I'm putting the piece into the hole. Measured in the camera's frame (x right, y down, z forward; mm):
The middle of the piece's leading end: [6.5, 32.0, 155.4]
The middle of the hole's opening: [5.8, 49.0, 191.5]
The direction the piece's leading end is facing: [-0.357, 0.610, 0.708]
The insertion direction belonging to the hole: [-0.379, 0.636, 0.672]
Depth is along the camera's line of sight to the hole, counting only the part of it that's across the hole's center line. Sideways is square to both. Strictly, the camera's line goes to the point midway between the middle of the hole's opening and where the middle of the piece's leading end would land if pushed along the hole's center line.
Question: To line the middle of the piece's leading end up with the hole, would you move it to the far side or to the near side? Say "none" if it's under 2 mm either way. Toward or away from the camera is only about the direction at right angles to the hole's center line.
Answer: far side

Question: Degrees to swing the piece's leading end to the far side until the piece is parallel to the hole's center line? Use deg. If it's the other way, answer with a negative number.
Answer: -3

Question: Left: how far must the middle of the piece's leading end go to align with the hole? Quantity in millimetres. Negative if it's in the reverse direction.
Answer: -4
